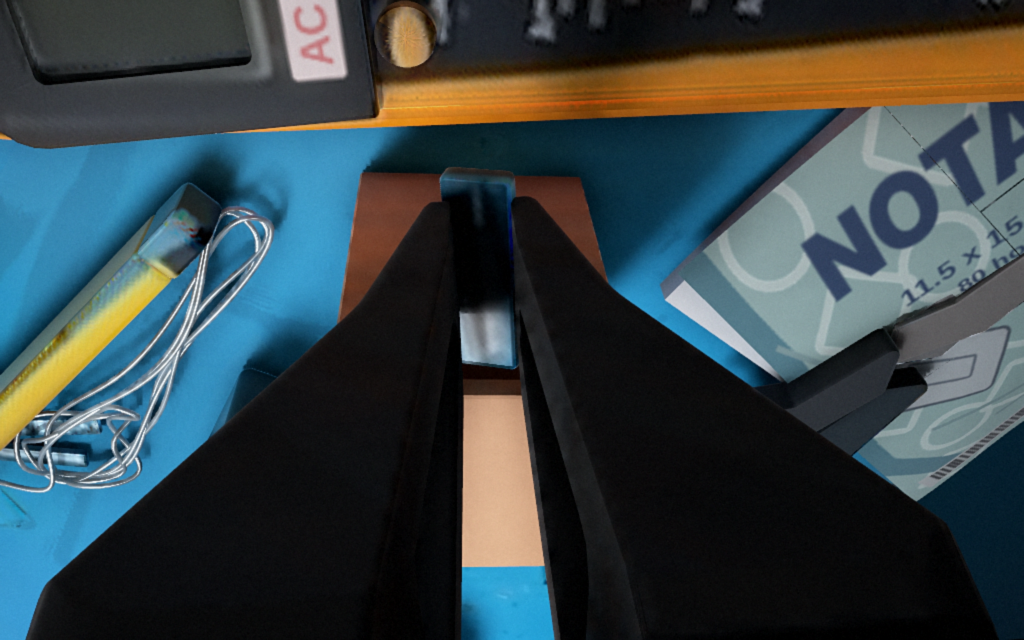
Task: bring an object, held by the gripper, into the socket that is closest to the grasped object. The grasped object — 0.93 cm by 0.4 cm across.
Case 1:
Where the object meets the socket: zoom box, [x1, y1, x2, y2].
[350, 140, 710, 500]
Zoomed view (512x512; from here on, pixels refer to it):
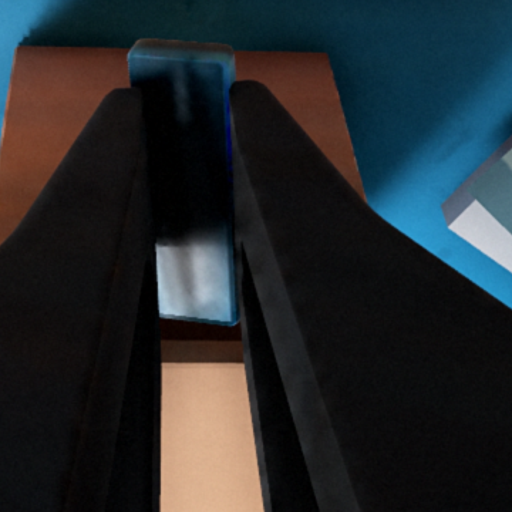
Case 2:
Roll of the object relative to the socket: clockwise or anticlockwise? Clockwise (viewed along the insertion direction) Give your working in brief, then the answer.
Across its leading end, its midline runs from [154, 307] to [243, 319]
Matched to the socket, that would run from [151, 316] to [244, 310]
So it's rolled about 18° clockwise
So: clockwise
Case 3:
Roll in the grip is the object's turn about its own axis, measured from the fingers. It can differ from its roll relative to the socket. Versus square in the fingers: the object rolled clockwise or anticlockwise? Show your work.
Across its leading end, its midline runs from [154, 307] to [243, 319]
Square in the fingers, that would run from [151, 316] to [244, 310]
So it's rolled about 18° clockwise
So: clockwise
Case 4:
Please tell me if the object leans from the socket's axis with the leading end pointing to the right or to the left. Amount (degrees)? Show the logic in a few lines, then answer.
Leading end at [198, 313]
20 mm back along its center line: [186, 138]
If it were straight, that would be at [207, 139]
The difference has a component of 20.9 px to the left
At about 11.0 px/mm, that's 20.9 / 11.0 = 1.9 mm
Its back end leans asin(1.9 / 20) = 5° that way, so its leading end points to the right
So: 5° right
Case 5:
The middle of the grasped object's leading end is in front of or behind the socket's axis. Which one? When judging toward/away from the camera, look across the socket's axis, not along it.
in front
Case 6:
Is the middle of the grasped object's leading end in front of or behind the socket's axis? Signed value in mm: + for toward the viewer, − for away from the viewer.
3.0
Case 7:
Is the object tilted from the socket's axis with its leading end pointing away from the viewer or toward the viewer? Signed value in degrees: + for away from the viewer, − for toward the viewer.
-1
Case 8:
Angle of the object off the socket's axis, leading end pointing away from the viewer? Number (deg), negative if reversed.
-1
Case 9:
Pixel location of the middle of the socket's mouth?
[201, 317]
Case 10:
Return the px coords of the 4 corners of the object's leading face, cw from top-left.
[159, 296], [248, 307], [238, 331], [147, 319]
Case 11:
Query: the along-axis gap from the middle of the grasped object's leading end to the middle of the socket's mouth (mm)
2.9
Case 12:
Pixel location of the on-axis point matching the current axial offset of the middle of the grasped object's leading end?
[202, 295]
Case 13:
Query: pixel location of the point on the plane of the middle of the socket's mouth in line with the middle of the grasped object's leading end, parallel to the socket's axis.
[197, 336]
